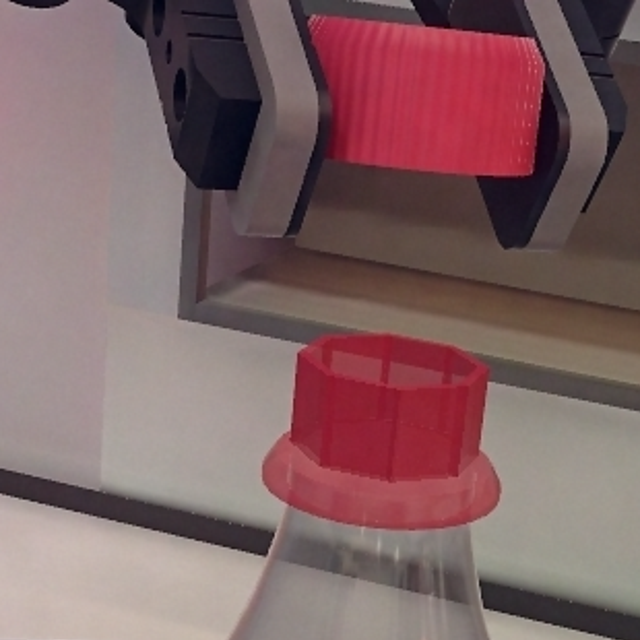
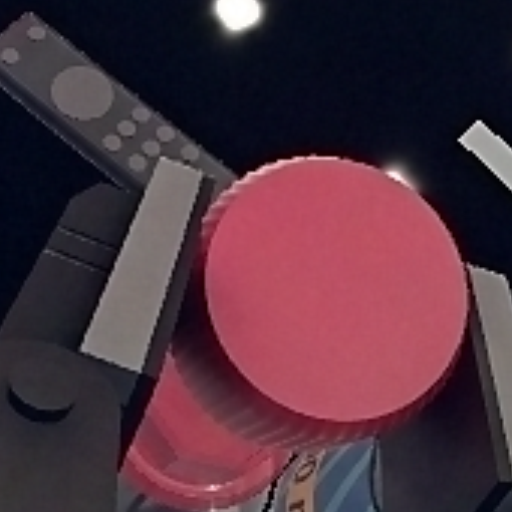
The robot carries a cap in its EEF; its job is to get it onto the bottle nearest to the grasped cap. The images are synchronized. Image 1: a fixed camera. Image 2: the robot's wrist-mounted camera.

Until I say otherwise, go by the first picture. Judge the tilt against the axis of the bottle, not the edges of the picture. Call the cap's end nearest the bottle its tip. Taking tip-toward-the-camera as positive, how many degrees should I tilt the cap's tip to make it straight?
-6.2 degrees

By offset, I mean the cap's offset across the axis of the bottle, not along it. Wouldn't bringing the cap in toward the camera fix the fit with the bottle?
No

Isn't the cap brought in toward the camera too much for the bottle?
Yes

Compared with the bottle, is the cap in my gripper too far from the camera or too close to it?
It's too close to the camera.
